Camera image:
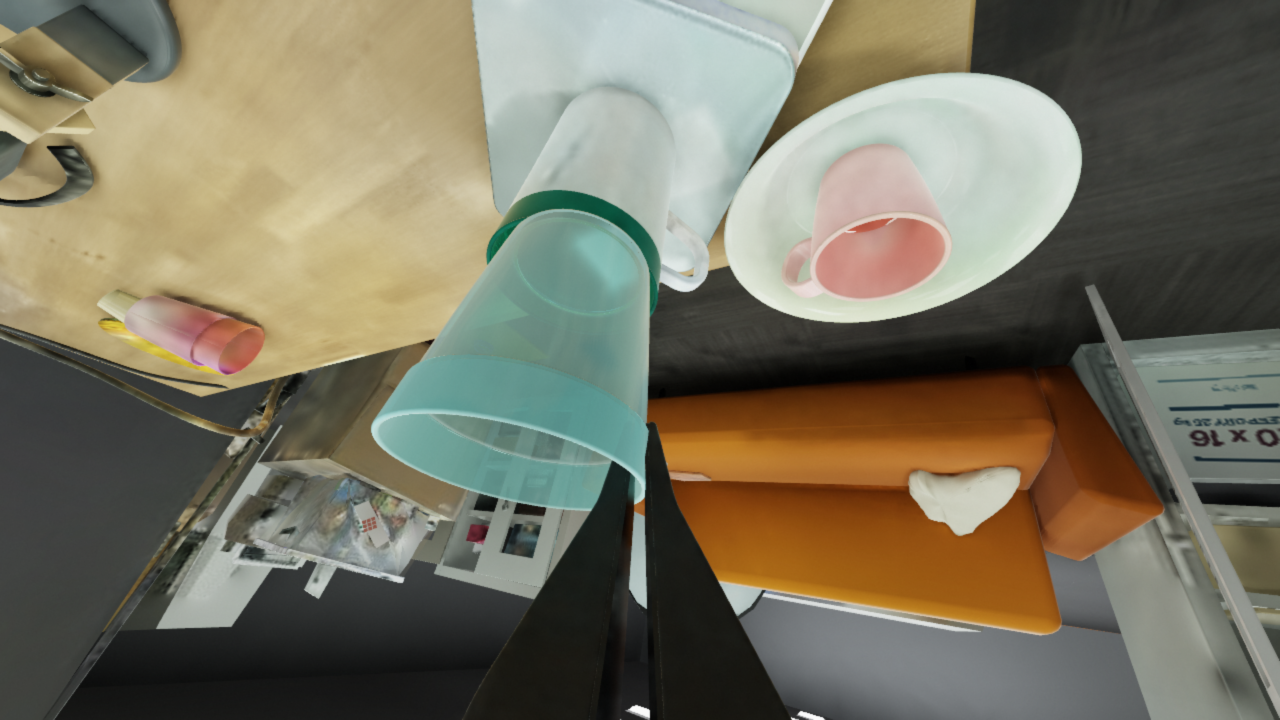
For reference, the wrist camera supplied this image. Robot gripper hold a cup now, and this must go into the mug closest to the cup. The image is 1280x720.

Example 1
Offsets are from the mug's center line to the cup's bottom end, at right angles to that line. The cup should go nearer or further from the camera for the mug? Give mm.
Further, 18.0 mm.

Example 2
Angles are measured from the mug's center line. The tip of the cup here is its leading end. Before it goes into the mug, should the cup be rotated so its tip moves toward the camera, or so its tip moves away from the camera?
It should be rotated so its tip moves toward the camera.

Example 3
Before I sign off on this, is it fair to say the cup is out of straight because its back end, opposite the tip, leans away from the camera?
No
